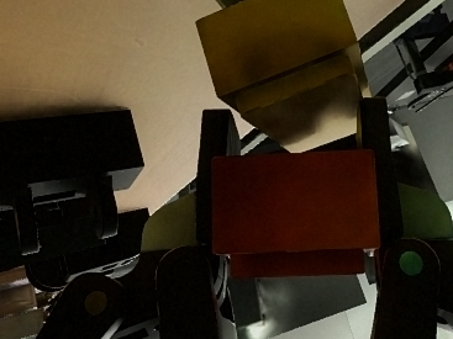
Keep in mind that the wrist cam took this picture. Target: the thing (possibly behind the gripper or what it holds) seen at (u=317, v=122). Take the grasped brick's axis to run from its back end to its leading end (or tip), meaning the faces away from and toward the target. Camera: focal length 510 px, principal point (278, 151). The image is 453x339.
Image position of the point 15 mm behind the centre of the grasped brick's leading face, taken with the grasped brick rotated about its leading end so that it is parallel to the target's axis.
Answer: (315, 235)
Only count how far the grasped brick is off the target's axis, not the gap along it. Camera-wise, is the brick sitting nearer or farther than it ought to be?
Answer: nearer
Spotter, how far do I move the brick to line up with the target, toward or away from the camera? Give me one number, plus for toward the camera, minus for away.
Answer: -2.7 mm
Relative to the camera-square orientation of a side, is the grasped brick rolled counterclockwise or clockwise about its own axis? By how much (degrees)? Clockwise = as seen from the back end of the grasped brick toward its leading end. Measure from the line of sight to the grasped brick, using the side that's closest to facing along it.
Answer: 1° counterclockwise
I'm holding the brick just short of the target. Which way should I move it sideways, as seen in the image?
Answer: Right.
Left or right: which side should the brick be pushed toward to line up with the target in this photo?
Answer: right
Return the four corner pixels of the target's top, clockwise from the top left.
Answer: (236, 116), (356, 70), (373, 127), (293, 155)
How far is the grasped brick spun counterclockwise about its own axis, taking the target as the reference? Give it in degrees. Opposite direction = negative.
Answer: -11
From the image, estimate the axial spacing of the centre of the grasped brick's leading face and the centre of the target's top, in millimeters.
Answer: 13.2
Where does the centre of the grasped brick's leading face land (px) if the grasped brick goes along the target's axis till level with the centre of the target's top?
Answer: (281, 132)
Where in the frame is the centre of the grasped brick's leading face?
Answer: (296, 179)
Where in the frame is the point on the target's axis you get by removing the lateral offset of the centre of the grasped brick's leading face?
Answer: (333, 169)
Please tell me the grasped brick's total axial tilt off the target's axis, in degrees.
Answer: 15
